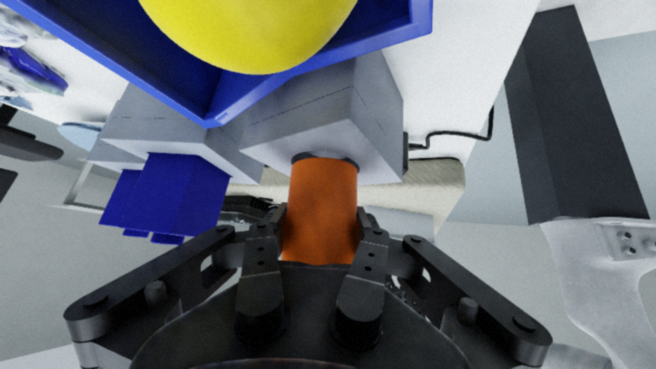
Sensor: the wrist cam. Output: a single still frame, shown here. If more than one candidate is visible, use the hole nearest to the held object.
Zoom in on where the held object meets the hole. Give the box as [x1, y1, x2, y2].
[180, 90, 400, 310]
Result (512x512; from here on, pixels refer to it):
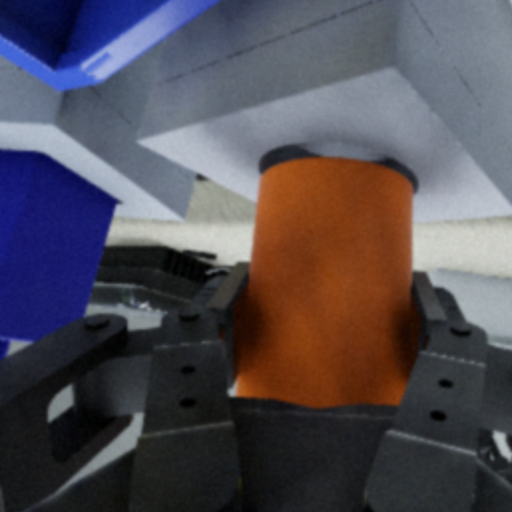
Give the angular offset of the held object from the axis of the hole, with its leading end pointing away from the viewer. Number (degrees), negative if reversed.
-1
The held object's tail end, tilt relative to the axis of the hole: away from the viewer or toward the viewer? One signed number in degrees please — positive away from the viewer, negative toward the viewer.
1
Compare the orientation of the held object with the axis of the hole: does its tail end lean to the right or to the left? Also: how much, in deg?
right, 4°
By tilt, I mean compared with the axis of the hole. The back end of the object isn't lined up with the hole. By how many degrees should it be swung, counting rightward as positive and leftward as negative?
-4°
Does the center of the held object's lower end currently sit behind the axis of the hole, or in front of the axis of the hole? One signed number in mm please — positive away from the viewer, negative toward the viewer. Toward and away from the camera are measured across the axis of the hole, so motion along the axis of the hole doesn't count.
-4.9
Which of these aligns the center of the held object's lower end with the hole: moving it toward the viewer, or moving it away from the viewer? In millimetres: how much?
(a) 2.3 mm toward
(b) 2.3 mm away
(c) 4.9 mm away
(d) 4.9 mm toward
c
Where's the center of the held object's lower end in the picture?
(336, 188)
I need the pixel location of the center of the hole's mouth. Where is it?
(338, 180)
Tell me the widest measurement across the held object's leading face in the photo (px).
154 px
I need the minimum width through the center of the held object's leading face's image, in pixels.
55 px
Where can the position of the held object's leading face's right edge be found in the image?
(411, 193)
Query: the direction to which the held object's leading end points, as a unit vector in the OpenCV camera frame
[0.05, -0.95, 0.30]
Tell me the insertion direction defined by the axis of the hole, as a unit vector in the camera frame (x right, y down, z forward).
[0.12, -0.94, 0.31]
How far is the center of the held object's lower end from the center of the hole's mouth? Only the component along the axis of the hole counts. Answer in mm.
4.7 mm
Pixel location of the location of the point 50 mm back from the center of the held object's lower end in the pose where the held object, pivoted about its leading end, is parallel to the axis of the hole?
(313, 349)
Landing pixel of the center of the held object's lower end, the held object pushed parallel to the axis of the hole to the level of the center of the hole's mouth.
(338, 174)
